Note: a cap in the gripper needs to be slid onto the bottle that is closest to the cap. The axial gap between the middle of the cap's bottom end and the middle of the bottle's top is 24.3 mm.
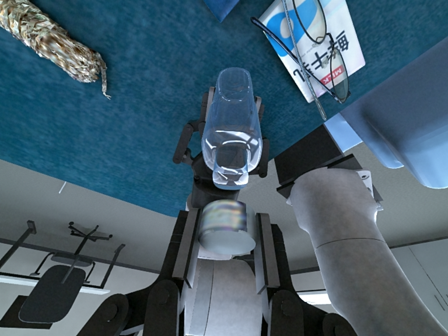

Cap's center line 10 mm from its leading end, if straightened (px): (228, 230)
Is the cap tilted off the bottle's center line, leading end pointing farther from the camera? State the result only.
Yes
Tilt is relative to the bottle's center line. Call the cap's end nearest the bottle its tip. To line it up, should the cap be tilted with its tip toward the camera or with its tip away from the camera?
Tilt it 3° with its tip toward the camera.
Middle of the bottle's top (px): (230, 179)
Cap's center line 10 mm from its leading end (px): (228, 230)
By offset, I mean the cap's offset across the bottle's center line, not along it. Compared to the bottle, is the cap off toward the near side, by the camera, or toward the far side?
Toward the far side, 7 mm.
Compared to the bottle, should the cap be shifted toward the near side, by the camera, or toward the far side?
Toward the near side, 7 mm.
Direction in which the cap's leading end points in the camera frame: [0.06, -0.69, 0.72]
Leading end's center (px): (228, 215)
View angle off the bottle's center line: 51°
